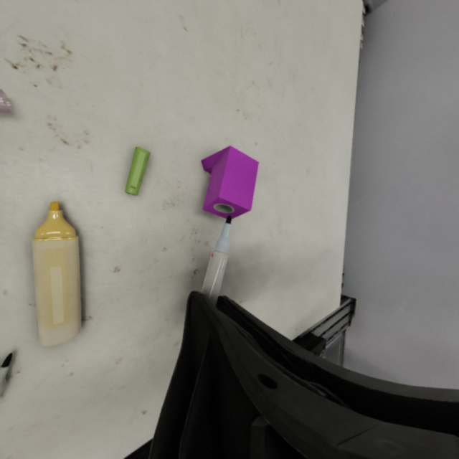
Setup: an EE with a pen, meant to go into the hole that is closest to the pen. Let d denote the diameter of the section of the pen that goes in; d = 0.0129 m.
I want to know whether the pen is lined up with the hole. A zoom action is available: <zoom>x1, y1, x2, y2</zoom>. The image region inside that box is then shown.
<zoom>170, 170, 270, 270</zoom>
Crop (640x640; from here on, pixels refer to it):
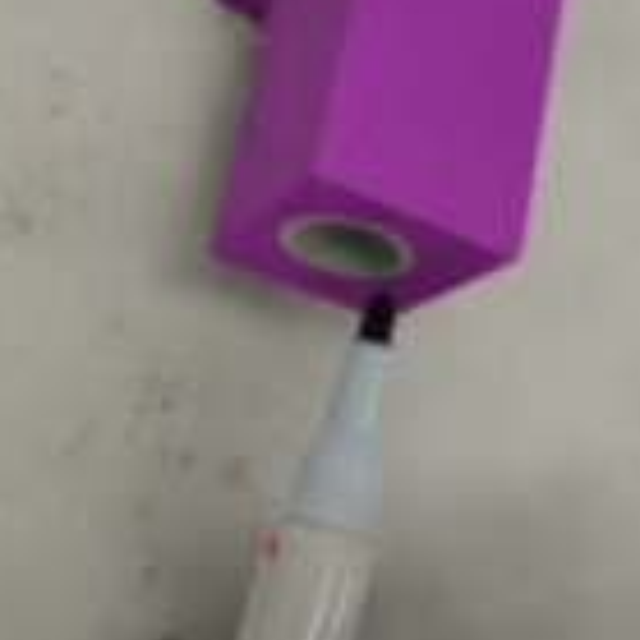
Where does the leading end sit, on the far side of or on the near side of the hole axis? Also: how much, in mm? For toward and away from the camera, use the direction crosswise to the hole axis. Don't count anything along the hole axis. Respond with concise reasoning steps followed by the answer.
Leading end at (385, 292), hole at (346, 248)
Gap along the axis ≈ 8.6 mm
Pushed straight in, it lands at (397, 232)
Its miss has a component of 26.7 px to the near side
Scale that way ≈ 3.07 px/mm
Offset = 26.7 / 3.07 = 8.7 mm
Answer: Near side, 8.7 mm
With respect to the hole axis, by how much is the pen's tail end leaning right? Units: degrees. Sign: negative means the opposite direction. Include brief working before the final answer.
Leading end at (385, 292)
30 mm back along its center line: (327, 519)
If it were straight, that would be at (340, 520)
The difference has a component of 12.9 px left
At about 8.22 px/mm, that's 12.9 / 8.22 = 1.6 mm
Its tail end leans asin(1.6 / 30) = 3° that way, so its leading end points right
Answer: -3
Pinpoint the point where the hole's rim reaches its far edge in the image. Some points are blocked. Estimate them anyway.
(342, 270)
